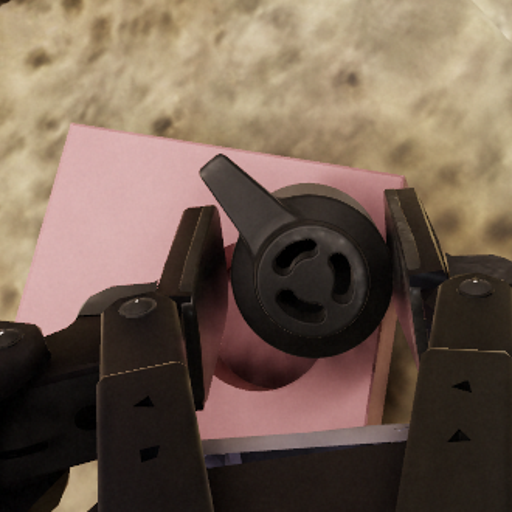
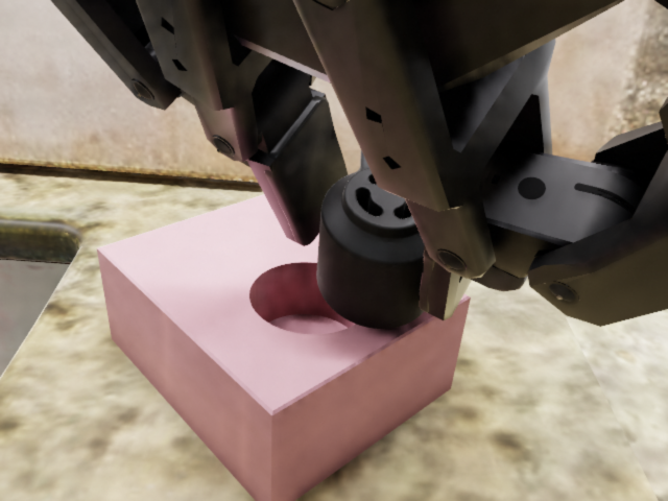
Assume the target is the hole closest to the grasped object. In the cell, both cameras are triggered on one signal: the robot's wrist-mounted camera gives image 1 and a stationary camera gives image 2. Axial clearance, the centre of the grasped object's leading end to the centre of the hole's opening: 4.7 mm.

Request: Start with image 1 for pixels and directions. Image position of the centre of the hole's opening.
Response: (257, 312)
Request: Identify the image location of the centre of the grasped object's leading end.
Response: (309, 254)
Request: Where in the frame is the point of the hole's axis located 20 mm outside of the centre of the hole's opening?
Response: (234, 306)
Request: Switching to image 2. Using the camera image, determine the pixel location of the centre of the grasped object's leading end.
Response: (374, 279)
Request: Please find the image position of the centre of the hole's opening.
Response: (310, 295)
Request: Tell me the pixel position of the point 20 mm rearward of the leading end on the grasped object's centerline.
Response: (384, 228)
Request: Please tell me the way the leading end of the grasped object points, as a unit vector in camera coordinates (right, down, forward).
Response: [-0.07, 0.65, 0.76]
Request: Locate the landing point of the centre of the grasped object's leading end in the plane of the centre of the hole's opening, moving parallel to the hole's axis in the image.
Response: (372, 294)
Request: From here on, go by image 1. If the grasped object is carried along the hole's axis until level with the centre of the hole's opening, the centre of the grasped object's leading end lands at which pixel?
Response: (313, 256)
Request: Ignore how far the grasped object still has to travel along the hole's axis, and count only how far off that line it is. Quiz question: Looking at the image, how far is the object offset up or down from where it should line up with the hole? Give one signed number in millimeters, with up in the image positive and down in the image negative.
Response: +11.5 mm
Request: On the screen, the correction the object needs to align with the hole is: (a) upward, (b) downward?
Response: (b) downward
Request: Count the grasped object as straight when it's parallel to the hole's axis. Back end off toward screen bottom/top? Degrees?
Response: Toward screen bottom, 14°
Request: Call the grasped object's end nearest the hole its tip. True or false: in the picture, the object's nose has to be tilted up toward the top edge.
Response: False
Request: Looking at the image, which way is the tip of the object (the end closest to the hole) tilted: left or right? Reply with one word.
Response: left
